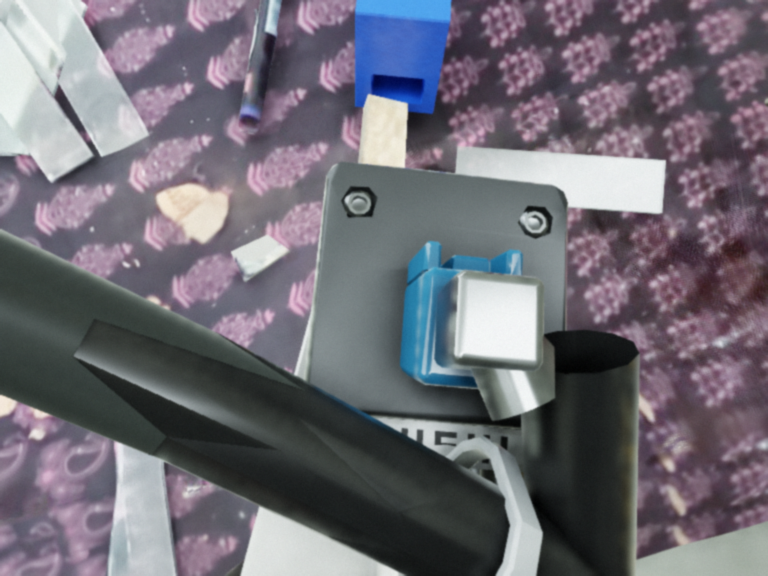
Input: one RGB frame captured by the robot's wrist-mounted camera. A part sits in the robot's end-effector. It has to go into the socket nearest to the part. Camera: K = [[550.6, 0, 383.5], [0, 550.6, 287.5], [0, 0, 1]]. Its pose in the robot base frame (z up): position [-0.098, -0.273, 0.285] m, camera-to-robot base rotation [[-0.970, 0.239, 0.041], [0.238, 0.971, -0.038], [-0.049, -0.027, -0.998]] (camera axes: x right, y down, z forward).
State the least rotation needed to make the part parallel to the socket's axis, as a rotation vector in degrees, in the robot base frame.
[-1, 1, -1]
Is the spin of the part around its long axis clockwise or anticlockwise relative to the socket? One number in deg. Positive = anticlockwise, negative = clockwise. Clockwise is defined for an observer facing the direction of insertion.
-12
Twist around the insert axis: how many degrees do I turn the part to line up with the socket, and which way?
12°, counterclockwise
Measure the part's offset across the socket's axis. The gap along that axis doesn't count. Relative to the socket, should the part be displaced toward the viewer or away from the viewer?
Toward the viewer
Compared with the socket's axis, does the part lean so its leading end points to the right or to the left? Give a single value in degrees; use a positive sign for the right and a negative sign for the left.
-1
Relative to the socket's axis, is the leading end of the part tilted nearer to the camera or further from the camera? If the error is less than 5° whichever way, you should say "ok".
ok
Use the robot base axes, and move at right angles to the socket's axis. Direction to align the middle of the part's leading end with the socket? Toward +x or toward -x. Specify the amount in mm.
-x, 6.0 mm
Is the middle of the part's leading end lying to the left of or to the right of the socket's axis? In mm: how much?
left, 4.7 mm
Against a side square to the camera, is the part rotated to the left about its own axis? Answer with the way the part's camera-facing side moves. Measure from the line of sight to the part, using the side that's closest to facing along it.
no
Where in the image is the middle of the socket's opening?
(397, 89)
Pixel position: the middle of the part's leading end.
(385, 106)
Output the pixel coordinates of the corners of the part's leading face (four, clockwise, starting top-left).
(368, 93), (408, 102), (401, 118), (363, 109)
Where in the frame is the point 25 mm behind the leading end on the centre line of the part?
(382, 148)
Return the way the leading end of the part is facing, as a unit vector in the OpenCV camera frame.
[0.06, -0.91, 0.42]
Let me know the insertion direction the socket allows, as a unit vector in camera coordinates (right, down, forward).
[0.08, -0.91, 0.40]
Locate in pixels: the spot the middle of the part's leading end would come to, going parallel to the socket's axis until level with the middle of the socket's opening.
(385, 101)
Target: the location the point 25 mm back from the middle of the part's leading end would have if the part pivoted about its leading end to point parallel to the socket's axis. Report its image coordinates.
(381, 149)
